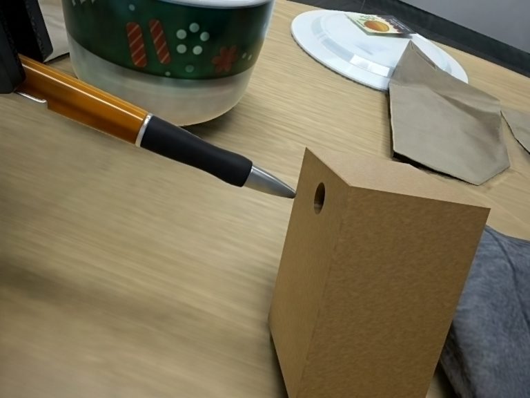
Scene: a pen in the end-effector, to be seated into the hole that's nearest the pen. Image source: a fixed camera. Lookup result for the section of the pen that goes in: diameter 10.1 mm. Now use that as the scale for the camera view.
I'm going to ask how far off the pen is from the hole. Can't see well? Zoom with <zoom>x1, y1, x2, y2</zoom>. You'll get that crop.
<zoom>190, 80, 360, 250</zoom>
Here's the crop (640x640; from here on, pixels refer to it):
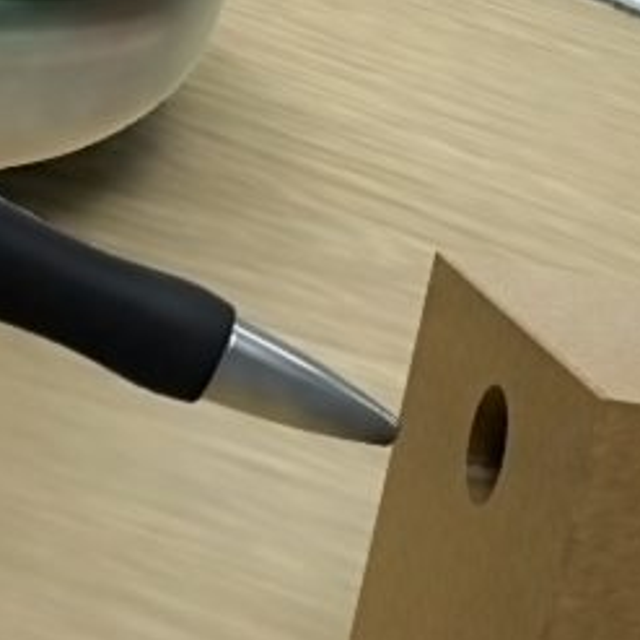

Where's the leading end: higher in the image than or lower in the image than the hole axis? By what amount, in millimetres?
0.2 mm lower

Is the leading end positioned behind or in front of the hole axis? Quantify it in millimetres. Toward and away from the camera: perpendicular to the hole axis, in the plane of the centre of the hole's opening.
0.1 mm behind

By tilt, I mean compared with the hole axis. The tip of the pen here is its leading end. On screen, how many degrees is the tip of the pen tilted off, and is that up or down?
14°, down

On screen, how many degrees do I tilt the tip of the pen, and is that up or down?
14°, up

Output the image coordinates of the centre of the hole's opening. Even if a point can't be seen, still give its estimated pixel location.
[486, 445]

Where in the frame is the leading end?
[395, 434]

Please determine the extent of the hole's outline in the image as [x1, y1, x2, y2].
[466, 384, 507, 506]

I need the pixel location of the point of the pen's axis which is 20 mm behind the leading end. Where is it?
[188, 344]

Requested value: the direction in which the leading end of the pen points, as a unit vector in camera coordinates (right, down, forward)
[0.90, 0.39, 0.19]

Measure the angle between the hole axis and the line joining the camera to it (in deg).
73

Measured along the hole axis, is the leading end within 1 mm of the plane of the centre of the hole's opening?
No

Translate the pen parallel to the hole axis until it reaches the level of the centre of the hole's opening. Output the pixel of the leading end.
[485, 448]
